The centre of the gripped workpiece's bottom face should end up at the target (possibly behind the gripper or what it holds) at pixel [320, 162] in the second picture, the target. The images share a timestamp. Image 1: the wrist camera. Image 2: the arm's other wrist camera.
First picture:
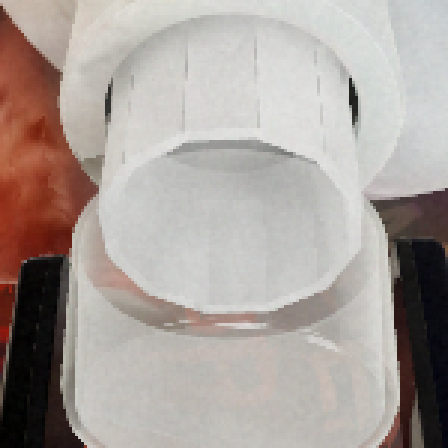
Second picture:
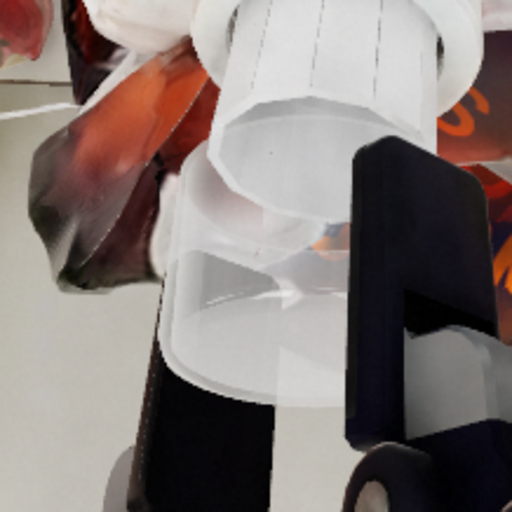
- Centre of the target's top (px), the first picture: [230, 228]
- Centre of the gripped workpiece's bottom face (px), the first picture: [227, 255]
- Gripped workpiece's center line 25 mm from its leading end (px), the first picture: [229, 410]
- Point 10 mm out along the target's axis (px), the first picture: [230, 279]
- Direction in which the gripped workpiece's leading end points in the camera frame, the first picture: [0.06, -0.72, 0.69]
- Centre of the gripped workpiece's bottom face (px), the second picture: [316, 190]
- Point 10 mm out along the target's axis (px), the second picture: [313, 215]
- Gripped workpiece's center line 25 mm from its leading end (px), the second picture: [310, 351]
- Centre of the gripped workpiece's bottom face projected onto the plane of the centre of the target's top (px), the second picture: [319, 163]
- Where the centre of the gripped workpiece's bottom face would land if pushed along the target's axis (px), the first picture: [227, 229]
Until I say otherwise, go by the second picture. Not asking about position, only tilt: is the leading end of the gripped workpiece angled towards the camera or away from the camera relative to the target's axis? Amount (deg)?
Towards, 3 deg
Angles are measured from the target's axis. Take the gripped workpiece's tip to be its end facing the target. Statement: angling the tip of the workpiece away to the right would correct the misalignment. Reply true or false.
true
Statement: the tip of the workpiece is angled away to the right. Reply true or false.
false
